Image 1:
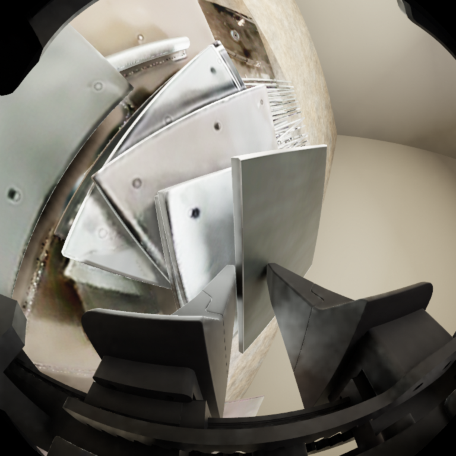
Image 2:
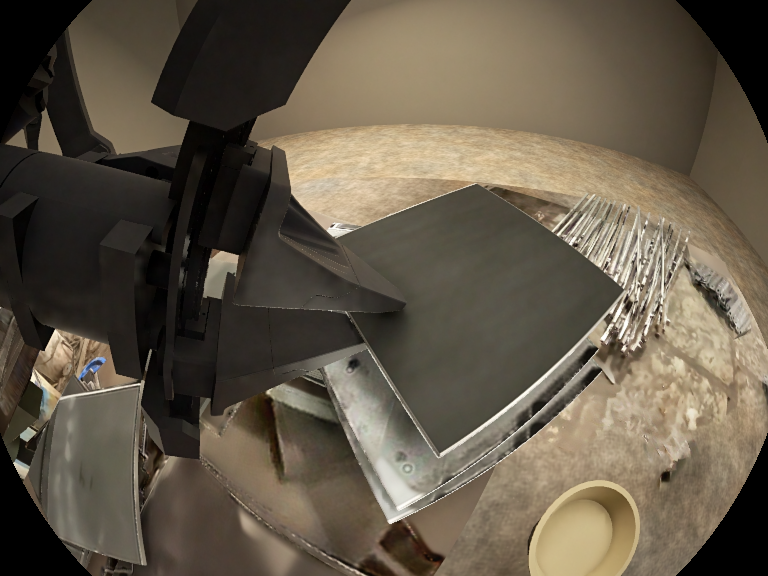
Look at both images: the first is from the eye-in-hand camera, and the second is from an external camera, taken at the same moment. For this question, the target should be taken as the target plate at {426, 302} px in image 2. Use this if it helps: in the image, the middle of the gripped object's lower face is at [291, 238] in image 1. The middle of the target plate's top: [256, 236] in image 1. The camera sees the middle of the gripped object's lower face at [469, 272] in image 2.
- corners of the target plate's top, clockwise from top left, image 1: [161, 192], [291, 152], [287, 251], [202, 349]
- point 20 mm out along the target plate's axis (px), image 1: [285, 244]
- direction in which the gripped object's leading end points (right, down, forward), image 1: [-0.76, -0.26, 0.59]
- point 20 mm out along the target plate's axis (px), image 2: [428, 273]
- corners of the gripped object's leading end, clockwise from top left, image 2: [312, 253], [476, 187], [623, 295], [438, 459]
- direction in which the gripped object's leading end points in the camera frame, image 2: [0.11, 0.66, 0.74]
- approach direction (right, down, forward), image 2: [0.06, 0.70, 0.71]
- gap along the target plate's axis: 16.8 mm
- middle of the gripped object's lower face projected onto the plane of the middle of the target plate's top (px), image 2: [465, 295]
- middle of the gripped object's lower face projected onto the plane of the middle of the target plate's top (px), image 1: [269, 233]
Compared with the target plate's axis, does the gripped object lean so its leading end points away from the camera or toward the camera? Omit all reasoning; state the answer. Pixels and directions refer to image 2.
away
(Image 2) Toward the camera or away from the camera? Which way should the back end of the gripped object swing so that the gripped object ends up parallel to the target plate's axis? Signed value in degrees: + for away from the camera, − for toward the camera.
+4
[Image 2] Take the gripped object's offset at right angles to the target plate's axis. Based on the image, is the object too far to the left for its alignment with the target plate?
No
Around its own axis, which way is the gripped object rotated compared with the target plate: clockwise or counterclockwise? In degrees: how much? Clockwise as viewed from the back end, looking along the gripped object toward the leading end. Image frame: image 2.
0°
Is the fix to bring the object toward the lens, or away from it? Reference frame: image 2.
Toward the lens, 8.9 mm.
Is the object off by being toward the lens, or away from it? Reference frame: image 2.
Away from the lens, 8.9 mm.
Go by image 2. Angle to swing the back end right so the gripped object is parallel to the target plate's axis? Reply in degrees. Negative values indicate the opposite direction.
+2
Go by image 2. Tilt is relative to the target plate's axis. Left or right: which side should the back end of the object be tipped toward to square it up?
Right
